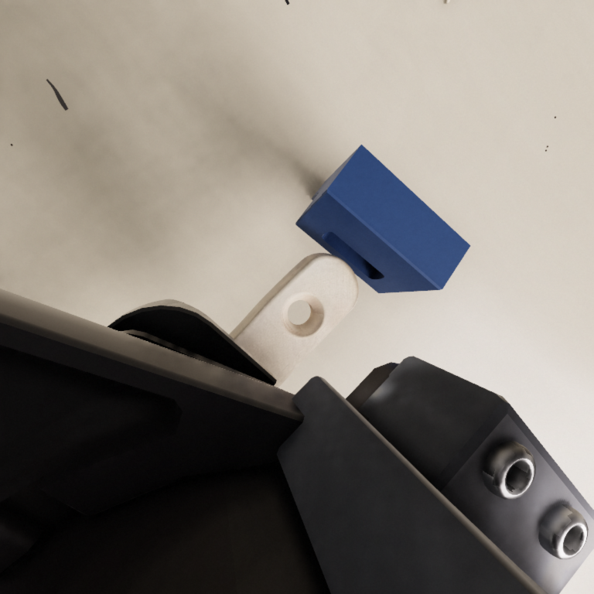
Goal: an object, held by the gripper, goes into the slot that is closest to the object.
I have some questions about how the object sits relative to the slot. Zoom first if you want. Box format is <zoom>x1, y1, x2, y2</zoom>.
<zoom>210, 200, 440, 430</zoom>
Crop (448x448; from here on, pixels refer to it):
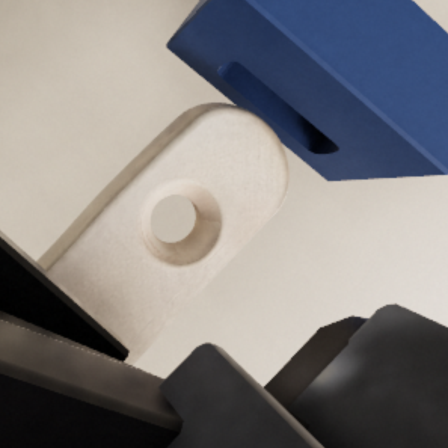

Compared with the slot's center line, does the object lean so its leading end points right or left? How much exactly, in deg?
right, 9 deg

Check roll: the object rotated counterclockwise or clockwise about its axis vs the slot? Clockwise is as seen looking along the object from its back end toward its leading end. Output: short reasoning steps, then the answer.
Across its leading end, its midline runs from (242, 101) to (285, 151)
Matched to the slot, that would run from (241, 101) to (287, 152)
So it's rolled about 8° clockwise
So: clockwise

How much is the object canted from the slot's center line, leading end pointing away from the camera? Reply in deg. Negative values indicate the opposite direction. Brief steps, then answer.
If it were straight, the object would be seen about 71° from end-on
It's seen about 73° from end-on
Its back end leans 73 - 71 = 2° farther from the camera, so its leading end points closer to the camera
So: -2

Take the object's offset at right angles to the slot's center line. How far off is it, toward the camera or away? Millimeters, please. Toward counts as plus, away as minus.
-2.2 mm

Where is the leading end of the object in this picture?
(264, 126)

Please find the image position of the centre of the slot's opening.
(276, 110)

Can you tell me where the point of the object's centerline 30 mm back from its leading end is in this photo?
(146, 246)

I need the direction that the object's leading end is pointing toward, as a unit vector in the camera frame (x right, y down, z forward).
[0.70, -0.70, 0.11]

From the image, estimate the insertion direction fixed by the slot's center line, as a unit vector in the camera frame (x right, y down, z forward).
[0.58, -0.80, 0.15]

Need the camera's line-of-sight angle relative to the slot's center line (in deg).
70 deg

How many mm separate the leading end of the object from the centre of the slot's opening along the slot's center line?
3.1 mm

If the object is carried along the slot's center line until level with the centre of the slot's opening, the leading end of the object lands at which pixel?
(274, 113)

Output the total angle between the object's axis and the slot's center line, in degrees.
9 deg
